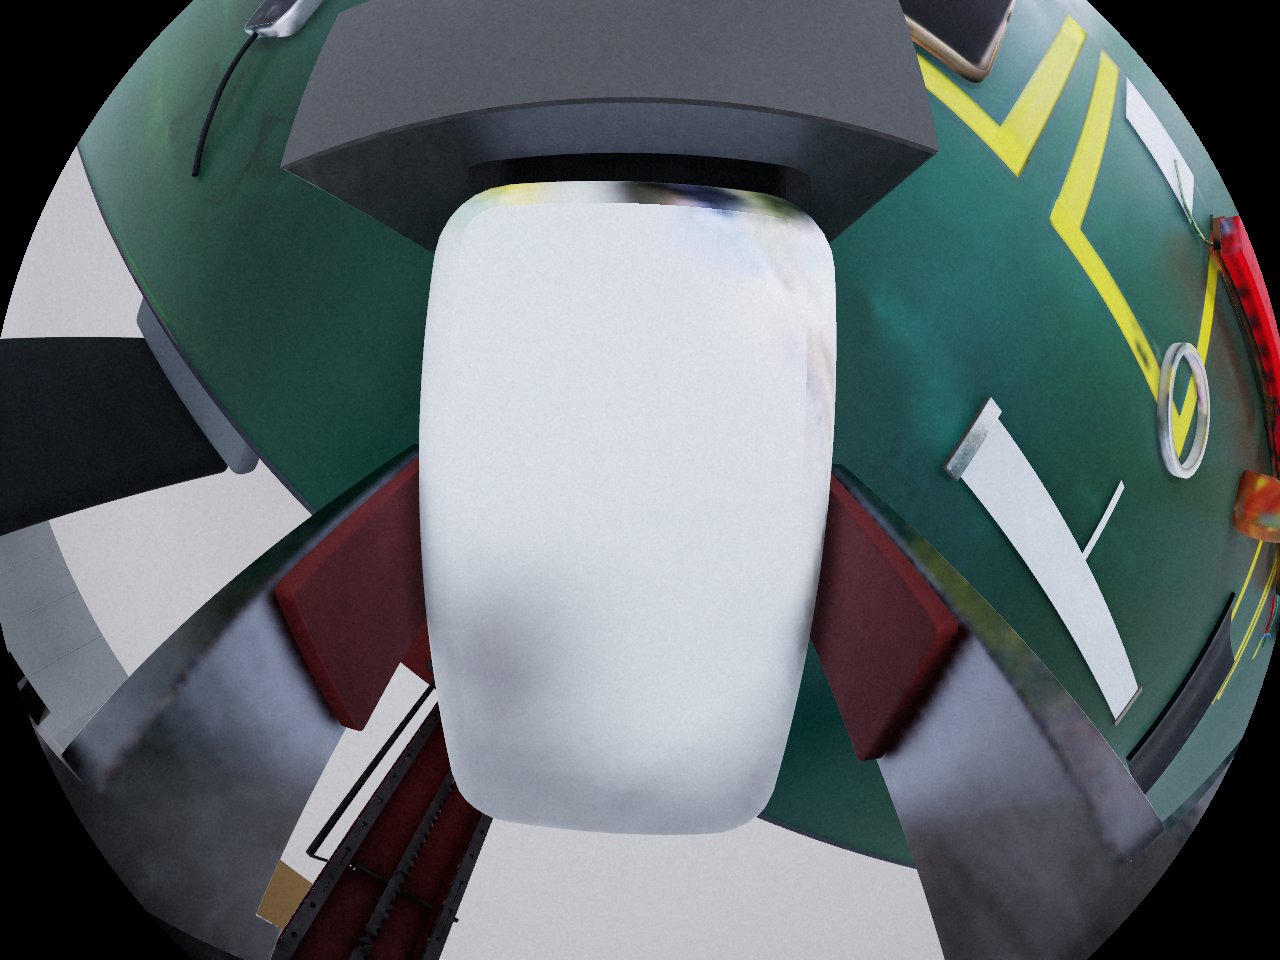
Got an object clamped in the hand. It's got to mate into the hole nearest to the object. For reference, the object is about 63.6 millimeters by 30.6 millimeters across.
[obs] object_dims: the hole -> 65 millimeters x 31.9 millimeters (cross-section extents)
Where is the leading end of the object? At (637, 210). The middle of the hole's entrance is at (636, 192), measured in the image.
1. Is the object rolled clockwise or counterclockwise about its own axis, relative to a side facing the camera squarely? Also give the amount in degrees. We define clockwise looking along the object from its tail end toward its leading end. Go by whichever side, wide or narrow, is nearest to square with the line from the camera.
2 degrees counterclockwise

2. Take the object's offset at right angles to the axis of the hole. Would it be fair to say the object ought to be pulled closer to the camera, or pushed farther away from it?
pushed

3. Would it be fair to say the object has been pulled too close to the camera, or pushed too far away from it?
pulled

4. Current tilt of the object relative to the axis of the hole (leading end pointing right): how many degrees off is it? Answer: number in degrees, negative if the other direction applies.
0

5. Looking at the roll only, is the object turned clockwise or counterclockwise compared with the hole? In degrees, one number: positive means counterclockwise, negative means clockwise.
-2

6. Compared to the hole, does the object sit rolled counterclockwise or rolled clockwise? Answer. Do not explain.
clockwise

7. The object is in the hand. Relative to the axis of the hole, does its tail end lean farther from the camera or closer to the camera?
closer

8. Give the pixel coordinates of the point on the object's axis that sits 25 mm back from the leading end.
(629, 343)

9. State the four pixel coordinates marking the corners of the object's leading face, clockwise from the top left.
(475, 180), (800, 192), (761, 248), (514, 238)

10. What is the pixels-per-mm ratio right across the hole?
5.1

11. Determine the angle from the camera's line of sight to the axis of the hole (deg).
64

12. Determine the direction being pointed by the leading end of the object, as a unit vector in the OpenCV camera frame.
[0.05, -0.99, -0.11]

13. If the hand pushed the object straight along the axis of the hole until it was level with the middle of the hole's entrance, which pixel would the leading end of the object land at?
(639, 173)

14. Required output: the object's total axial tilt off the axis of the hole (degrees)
4
